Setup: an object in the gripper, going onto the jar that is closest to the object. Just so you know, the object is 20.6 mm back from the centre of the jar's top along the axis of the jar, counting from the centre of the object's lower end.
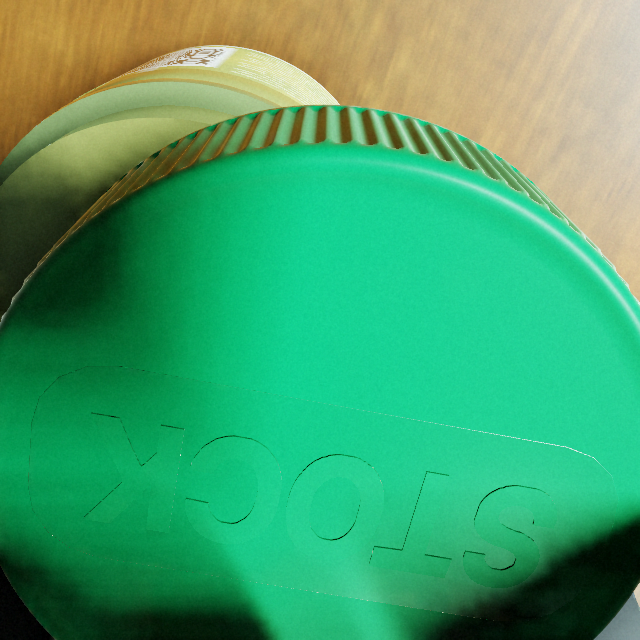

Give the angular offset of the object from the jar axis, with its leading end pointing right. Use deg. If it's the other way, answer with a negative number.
0.7

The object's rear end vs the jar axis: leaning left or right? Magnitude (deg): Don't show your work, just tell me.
left, 0.7°

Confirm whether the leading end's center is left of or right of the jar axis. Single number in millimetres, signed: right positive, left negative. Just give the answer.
21

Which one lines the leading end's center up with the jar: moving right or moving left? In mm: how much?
left, 21 mm

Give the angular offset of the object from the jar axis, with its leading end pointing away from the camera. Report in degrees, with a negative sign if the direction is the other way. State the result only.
1.5

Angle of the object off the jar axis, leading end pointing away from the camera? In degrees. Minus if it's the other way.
1.5

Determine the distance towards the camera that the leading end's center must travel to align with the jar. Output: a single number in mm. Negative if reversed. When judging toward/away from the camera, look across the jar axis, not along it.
-5

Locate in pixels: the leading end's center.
(323, 399)

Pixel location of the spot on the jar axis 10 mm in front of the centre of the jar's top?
(160, 362)

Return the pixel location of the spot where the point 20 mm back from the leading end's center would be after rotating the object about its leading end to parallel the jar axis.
(325, 510)

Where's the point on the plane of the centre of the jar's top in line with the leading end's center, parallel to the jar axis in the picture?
(322, 324)
